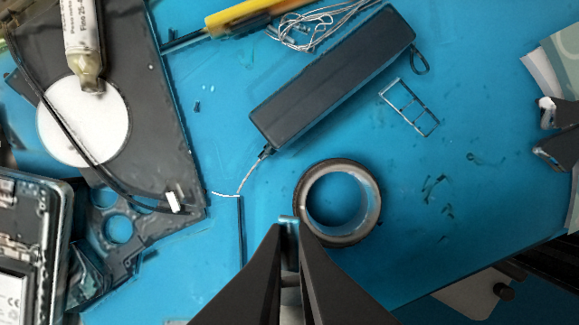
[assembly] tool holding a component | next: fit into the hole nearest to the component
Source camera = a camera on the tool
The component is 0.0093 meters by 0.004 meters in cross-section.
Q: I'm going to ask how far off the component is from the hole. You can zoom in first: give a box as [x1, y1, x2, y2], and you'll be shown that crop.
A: [240, 190, 350, 300]
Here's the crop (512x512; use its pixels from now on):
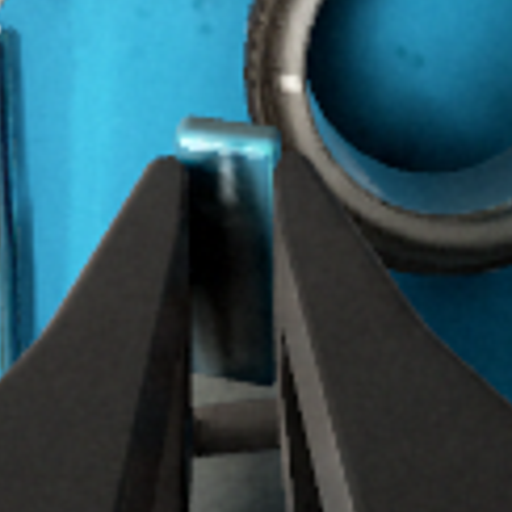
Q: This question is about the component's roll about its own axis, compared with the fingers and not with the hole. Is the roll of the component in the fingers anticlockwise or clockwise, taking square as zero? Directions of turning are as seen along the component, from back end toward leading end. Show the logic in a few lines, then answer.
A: Across its leading end, its midline runs from (188, 359) to (280, 377)
Square in the fingers, that would run from (186, 370) to (281, 367)
So it's rolled about 15° clockwise
Answer: Clockwise
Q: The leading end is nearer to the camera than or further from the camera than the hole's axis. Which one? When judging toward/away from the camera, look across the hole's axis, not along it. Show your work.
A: Leading end at (234, 368), hole at (242, 426)
Gap along the axis ≈ 5.5 mm
Pushed straight in, it lands at (240, 410)
Its miss has a component of 16.6 px further from the camera
Scale that way ≈ 8.05 px/mm
Offset = 16.6 / 8.05 = 2.1 mm
Answer: Further
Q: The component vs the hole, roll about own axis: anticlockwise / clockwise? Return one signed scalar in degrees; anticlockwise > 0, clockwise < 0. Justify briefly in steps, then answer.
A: Across its leading end, its midline runs from (188, 359) to (280, 377)
Matched to the hole, that would run from (186, 371) to (281, 366)
So it's rolled about 17° clockwise
Answer: -17
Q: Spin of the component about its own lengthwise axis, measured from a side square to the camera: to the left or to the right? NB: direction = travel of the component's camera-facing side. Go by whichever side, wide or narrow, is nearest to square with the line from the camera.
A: Left
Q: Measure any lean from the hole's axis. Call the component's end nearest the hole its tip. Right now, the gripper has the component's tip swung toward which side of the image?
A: Left
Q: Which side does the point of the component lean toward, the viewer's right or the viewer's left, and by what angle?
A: The viewer's left, 5°
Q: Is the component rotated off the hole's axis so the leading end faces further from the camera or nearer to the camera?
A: Further
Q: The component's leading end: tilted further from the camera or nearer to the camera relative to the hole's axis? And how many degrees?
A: Further, 4 deg
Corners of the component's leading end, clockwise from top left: (194, 344), (284, 361), (276, 394), (183, 375)
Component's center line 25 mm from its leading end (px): (228, 167)
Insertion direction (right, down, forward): [0.12, 0.91, 0.39]
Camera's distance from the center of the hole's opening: 13.2 cm
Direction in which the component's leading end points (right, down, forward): [0.02, 0.90, 0.45]
